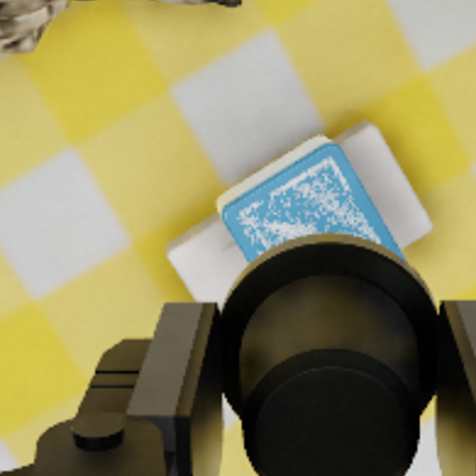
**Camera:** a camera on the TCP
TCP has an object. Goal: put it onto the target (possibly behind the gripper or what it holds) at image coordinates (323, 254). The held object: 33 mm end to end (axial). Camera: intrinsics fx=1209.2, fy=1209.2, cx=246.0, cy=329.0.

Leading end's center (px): (328,338)
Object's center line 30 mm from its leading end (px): (331,426)
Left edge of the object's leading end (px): (217,335)
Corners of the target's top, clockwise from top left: (215,211), (335,136), (428,295), (312,366)
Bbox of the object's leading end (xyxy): [217, 230, 441, 439]
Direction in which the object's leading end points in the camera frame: [0.05, -0.33, 0.94]
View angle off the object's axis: 20°
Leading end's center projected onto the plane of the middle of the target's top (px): (248,212)
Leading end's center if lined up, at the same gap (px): (447,401)
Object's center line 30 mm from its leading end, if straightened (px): (372,406)

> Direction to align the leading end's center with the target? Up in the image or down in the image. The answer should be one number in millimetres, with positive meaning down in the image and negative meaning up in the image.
10

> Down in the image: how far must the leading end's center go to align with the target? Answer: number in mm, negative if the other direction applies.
10

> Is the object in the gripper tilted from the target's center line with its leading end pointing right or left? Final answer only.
Right

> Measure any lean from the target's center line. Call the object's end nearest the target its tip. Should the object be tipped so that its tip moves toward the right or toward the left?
Its tip should move toward the left.
